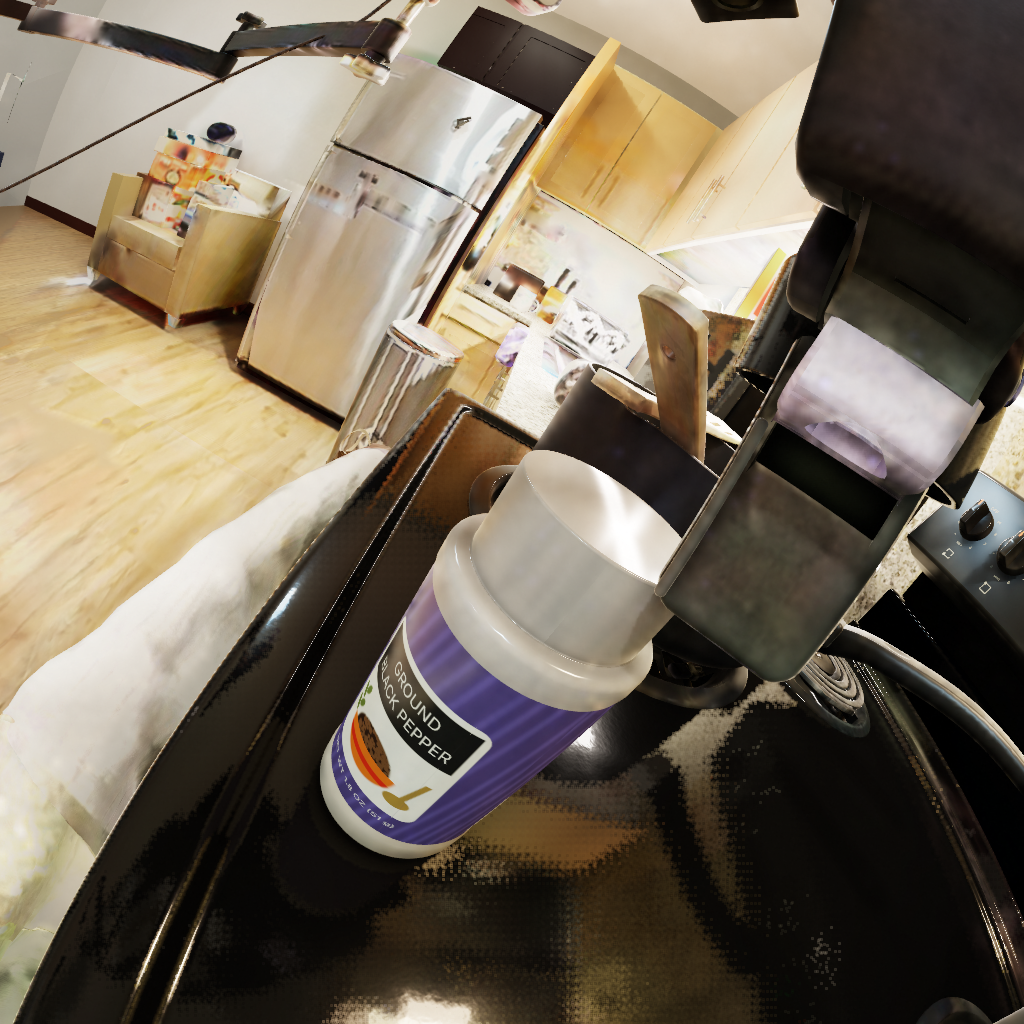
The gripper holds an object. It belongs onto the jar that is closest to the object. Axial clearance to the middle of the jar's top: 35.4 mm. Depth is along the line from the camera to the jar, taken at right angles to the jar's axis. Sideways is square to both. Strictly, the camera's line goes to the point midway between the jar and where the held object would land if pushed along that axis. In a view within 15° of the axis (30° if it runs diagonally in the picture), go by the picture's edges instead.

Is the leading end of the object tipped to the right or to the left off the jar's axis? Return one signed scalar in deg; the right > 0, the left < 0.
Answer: 8

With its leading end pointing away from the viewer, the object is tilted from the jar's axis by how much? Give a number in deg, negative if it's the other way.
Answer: -1

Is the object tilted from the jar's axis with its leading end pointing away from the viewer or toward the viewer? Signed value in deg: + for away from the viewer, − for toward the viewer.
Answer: -1

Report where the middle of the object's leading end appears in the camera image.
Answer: [846, 436]

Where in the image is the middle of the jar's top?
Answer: [616, 514]

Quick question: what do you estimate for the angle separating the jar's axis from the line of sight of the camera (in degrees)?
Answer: 72

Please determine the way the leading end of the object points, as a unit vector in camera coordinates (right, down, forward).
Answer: [-0.41, 0.84, 0.35]

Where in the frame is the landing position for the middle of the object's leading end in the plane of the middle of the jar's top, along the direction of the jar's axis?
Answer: [718, 595]

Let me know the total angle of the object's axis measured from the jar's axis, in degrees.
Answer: 8
